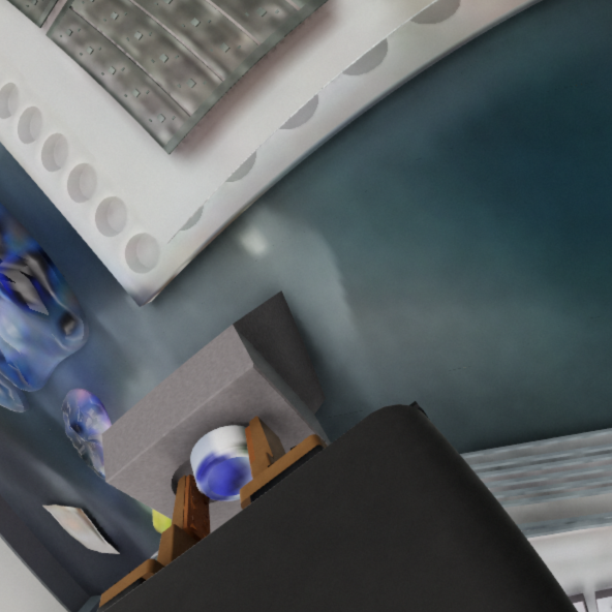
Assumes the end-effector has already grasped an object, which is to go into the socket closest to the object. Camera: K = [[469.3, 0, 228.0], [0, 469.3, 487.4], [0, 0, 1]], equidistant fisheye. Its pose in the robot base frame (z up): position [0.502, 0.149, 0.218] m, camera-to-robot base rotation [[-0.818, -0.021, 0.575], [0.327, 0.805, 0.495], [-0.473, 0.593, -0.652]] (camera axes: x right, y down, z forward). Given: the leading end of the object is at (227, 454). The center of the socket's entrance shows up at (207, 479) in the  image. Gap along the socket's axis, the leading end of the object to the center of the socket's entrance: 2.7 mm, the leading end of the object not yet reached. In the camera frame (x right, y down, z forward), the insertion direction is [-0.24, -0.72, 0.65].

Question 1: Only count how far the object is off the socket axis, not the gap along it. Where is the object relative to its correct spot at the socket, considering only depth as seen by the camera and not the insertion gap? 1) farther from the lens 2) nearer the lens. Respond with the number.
2
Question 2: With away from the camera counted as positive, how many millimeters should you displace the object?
14.7 mm
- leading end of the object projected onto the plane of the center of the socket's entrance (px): (225, 449)
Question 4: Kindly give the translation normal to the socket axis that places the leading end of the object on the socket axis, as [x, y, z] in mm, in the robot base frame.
[12.6, 12.9, 4.0]
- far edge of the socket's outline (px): (215, 501)
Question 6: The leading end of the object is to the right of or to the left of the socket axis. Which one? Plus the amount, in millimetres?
11.3 mm right
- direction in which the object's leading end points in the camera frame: [-0.24, -0.73, 0.64]
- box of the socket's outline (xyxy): [171, 452, 243, 504]
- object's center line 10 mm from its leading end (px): (232, 470)
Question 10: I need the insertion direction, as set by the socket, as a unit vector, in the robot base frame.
[0.58, -0.34, -0.74]
